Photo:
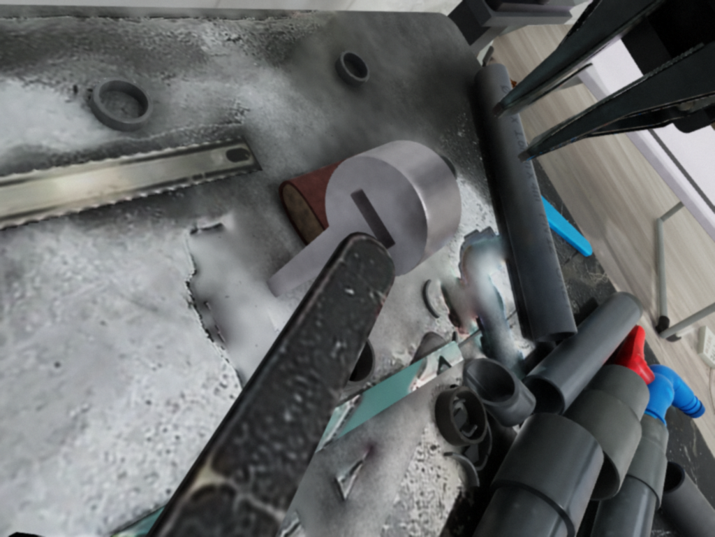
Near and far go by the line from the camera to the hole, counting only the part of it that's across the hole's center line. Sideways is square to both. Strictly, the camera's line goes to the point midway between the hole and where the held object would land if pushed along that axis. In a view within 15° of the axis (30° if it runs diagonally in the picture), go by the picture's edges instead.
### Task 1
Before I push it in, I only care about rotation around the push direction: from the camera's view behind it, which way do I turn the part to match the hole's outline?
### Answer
Clockwise
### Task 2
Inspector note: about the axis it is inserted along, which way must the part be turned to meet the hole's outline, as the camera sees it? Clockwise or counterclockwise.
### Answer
clockwise
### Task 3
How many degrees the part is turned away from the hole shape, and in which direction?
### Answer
3.1° counterclockwise
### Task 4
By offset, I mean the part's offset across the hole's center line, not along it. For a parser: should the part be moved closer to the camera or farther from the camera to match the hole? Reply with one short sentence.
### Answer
It should be moved farther from the camera.
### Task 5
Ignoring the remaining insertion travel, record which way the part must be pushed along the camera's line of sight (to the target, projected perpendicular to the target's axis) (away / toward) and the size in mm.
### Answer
Away, 3.6 mm
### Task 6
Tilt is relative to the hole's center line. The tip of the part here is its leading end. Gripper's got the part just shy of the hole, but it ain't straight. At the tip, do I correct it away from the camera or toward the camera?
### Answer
Toward
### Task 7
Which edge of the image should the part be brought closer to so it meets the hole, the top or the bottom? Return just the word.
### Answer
top
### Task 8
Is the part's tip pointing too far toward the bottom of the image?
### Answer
No
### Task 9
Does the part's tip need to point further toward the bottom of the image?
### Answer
Yes
